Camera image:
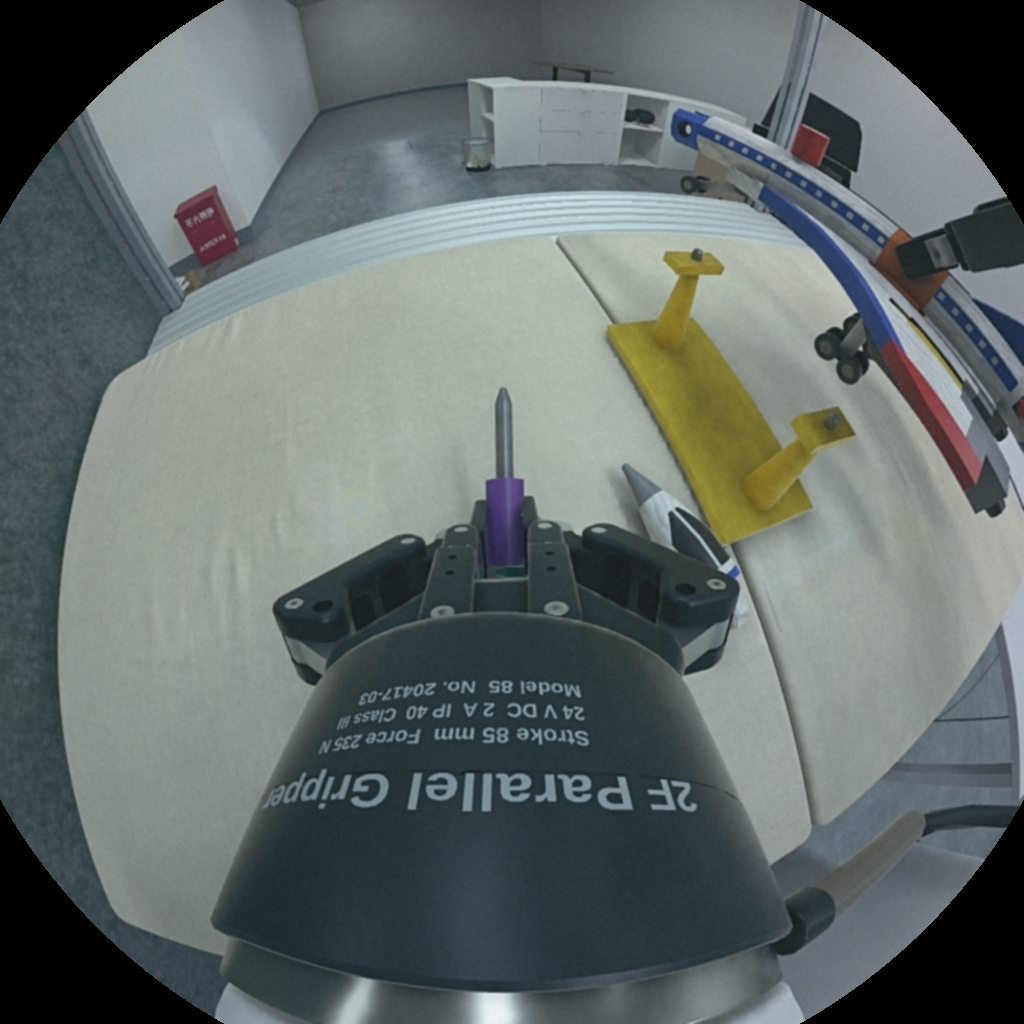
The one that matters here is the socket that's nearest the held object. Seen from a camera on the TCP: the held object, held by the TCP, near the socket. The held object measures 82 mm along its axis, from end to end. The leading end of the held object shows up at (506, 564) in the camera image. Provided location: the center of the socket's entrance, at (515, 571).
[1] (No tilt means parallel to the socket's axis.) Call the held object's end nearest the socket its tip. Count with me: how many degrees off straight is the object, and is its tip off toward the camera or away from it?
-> 10 degrees, toward the camera.
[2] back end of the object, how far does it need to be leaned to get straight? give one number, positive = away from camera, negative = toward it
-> -10°
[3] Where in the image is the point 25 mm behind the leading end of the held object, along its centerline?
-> (505, 508)
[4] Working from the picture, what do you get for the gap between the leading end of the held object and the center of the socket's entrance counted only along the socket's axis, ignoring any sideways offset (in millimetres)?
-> 3.2
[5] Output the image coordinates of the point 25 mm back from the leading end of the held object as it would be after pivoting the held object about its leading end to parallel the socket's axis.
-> (506, 509)
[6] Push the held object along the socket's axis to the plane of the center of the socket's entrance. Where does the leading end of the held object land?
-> (506, 571)
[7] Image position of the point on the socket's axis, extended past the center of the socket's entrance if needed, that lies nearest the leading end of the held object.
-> (515, 565)
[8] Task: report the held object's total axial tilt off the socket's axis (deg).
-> 10
